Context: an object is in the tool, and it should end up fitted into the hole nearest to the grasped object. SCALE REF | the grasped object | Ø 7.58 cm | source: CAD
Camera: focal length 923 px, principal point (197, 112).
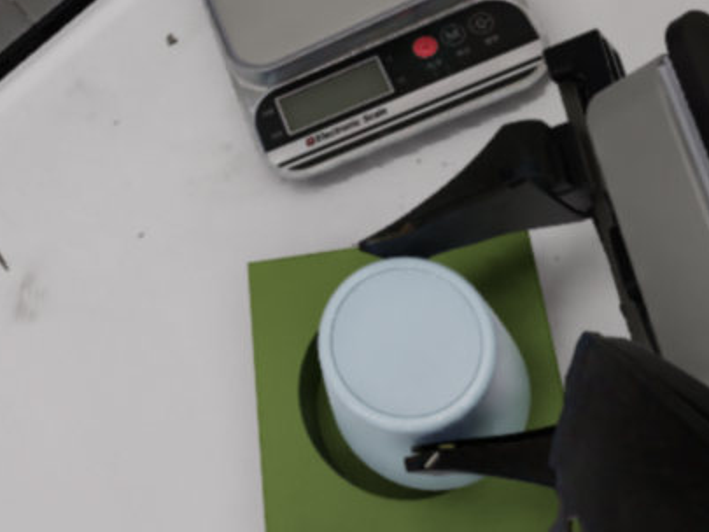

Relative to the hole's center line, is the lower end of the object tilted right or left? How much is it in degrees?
left, 1.2 degrees

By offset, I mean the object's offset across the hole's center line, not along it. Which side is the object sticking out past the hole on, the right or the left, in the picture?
right

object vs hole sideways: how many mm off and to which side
10.5 mm, right

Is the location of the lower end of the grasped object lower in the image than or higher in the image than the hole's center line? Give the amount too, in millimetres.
higher, 0.2 mm
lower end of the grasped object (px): (426, 387)
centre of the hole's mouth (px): (399, 389)
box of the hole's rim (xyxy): [298, 290, 508, 500]
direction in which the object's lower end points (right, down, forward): [0.30, 0.44, 0.85]

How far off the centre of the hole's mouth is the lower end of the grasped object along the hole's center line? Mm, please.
Can't tell exactly from nearly end-on: about 0 to 24 mm. A look from the side would settle it.
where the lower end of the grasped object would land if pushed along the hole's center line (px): (427, 387)
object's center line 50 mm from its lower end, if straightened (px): (411, 360)
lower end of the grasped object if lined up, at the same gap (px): (399, 389)
